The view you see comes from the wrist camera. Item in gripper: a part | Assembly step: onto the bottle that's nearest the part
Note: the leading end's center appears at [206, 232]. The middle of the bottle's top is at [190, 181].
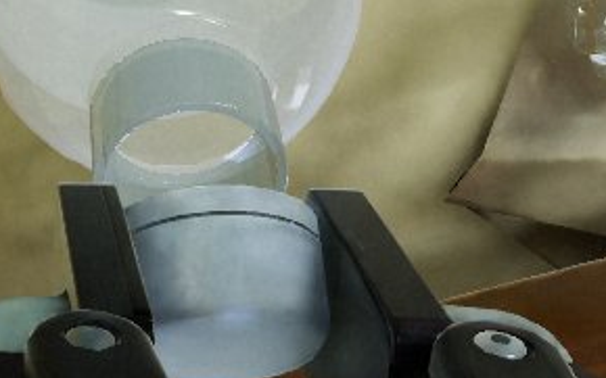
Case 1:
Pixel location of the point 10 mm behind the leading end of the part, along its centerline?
[215, 309]
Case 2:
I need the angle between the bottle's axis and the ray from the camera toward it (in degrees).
38
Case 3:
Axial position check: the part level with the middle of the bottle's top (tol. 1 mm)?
No
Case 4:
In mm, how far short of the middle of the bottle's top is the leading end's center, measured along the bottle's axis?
16.1 mm
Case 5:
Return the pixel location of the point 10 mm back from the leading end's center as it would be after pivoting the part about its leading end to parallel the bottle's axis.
[214, 288]
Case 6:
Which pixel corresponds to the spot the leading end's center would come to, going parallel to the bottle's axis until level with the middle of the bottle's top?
[195, 155]
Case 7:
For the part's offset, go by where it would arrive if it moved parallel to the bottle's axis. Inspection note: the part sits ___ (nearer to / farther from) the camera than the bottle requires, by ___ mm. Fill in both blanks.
Nearer to, 4.3 mm
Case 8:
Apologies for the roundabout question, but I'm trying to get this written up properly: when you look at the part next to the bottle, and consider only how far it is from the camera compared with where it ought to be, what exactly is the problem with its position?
It's too close to the camera
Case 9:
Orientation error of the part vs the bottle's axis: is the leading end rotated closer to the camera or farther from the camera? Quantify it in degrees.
25 degrees closer
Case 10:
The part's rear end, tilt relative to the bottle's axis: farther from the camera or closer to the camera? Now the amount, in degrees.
25 degrees farther
